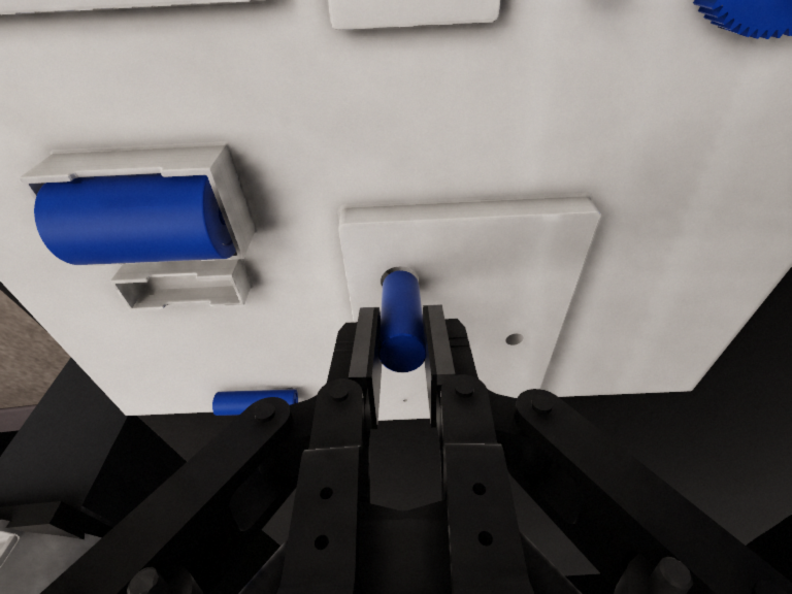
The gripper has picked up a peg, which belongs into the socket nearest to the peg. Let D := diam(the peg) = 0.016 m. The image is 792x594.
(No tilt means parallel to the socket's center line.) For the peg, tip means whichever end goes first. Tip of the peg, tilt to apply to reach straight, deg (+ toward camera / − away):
14°

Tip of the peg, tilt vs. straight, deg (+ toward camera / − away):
-14°

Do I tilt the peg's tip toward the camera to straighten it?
Yes.

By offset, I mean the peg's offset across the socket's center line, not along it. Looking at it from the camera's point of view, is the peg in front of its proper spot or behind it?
front

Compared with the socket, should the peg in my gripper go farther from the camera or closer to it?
It should go farther from the camera.
